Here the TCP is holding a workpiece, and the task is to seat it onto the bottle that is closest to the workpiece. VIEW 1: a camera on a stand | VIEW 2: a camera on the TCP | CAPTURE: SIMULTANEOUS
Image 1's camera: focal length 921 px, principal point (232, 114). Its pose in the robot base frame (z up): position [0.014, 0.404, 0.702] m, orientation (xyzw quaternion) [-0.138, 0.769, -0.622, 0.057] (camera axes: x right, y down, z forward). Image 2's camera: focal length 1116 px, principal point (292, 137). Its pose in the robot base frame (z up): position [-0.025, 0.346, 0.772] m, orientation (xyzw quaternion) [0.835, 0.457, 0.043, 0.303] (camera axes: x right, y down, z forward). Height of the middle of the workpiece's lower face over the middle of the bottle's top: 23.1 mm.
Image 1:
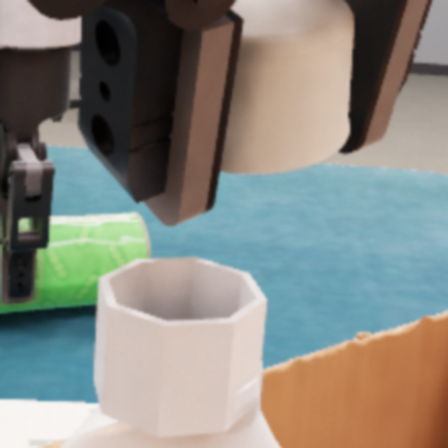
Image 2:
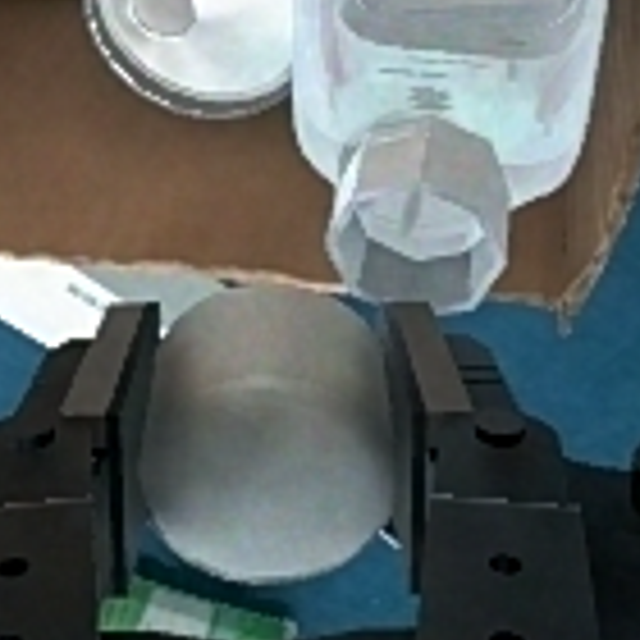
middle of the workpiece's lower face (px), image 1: (251, 125)
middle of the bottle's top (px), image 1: (181, 287)
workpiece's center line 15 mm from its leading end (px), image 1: (252, 42)
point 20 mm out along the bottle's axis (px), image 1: (191, 164)
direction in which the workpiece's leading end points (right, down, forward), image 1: [0.00, 0.89, 0.45]
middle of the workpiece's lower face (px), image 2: (270, 382)
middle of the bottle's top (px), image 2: (413, 254)
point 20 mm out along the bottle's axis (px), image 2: (396, 349)
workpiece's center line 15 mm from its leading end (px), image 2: (268, 458)
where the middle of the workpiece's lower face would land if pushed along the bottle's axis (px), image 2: (303, 273)
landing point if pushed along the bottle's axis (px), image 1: (239, 256)
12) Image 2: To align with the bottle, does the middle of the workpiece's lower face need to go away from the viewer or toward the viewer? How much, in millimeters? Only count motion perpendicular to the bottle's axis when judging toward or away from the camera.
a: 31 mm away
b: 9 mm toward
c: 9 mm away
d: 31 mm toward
b
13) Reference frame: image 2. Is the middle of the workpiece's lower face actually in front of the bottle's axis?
no
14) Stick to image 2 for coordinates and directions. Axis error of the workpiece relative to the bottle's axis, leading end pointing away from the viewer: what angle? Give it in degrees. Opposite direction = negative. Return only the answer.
+10
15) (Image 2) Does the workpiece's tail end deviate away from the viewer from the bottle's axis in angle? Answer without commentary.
no
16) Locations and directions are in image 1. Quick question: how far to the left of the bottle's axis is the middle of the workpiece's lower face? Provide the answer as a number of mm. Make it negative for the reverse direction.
-9
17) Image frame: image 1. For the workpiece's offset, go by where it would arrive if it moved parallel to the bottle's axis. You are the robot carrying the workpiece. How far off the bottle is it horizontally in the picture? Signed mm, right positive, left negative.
+9 mm
